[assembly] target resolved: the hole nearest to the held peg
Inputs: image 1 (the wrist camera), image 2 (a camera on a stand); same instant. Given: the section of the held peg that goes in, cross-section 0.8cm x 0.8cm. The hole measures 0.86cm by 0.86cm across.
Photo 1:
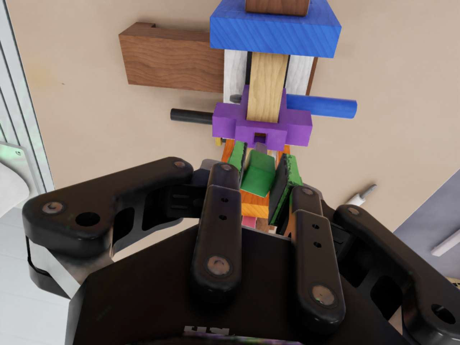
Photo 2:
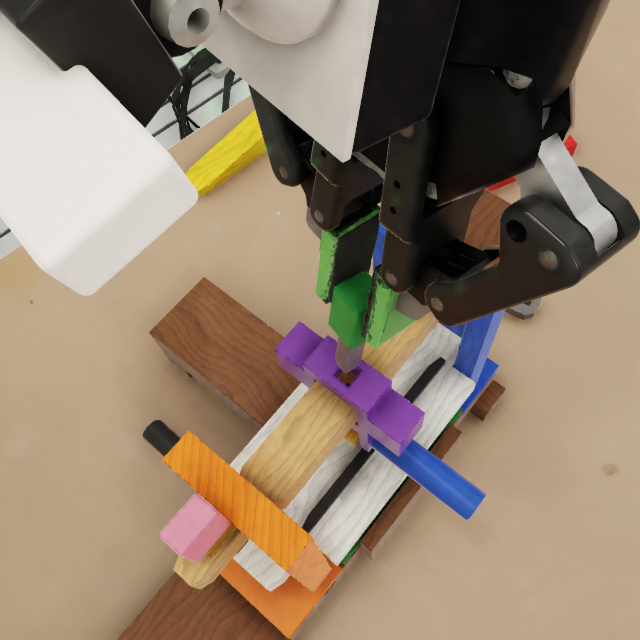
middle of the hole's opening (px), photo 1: (259, 138)
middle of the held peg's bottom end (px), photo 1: (259, 146)
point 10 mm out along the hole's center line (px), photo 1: (259, 147)
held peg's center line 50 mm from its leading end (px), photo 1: (257, 181)
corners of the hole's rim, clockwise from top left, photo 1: (253, 132), (267, 134), (265, 144), (252, 143)
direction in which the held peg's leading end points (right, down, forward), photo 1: [0.12, -0.46, 0.88]
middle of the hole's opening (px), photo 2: (346, 372)
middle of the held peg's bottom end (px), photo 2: (346, 367)
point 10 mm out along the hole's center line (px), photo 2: (345, 364)
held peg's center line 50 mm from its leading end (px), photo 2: (361, 294)
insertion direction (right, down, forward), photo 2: [0.07, 0.43, 0.90]
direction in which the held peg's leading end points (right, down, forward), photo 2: [-0.08, 0.59, 0.81]
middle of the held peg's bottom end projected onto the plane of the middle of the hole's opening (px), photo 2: (346, 374)
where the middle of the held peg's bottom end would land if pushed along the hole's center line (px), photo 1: (260, 139)

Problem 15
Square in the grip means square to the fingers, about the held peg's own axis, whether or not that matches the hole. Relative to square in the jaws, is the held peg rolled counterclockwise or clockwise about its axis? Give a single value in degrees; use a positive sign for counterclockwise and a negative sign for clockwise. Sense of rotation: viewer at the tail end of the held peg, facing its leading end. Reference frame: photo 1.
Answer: -6

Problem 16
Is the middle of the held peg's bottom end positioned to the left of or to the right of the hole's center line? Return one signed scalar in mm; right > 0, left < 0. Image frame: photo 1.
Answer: 0.5

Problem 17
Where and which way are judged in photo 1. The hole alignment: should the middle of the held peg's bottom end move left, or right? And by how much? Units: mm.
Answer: left, 0.5 mm

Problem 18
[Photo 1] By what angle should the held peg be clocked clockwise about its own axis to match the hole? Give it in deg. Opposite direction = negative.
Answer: -16

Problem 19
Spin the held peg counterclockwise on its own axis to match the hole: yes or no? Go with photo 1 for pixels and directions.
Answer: yes

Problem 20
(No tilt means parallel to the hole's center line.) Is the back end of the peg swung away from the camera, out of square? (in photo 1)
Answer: No

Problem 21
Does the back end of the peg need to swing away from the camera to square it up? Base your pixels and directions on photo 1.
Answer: Yes
